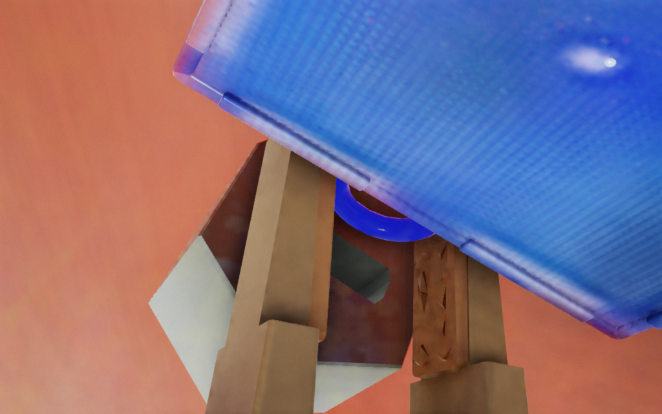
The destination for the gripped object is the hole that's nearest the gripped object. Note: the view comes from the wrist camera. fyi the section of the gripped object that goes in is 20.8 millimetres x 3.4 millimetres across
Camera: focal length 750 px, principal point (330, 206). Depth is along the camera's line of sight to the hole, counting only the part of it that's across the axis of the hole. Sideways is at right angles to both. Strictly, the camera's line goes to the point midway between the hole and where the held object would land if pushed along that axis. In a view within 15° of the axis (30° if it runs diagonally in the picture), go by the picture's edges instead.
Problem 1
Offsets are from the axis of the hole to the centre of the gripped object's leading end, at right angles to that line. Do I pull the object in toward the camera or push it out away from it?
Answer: Pull it in toward the camera, 1.8 mm.

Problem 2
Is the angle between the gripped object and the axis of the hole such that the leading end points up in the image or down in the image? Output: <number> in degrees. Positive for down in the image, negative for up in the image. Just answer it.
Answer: -1

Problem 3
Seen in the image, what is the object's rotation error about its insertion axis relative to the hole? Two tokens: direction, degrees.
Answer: anticlockwise 5

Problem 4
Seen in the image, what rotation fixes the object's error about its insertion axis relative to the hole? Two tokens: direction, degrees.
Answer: clockwise 5

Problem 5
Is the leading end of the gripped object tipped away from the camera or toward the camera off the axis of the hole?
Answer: Away

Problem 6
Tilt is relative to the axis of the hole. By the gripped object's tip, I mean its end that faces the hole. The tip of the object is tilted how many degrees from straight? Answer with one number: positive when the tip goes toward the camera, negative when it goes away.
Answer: -3°

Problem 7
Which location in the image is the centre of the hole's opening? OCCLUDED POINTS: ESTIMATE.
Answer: (328, 250)

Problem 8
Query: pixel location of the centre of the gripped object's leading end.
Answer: (356, 223)

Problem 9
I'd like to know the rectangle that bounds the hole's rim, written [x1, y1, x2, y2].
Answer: [264, 198, 389, 303]

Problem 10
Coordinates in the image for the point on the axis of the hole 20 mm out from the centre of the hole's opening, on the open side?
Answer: (385, 197)

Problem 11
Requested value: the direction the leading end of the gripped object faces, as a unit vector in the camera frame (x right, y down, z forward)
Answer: [-0.44, 0.42, 0.79]

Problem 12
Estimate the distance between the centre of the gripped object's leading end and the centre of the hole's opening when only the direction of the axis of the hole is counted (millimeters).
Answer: 8.6 mm

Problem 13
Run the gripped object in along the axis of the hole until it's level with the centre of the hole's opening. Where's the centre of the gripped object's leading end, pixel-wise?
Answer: (333, 244)
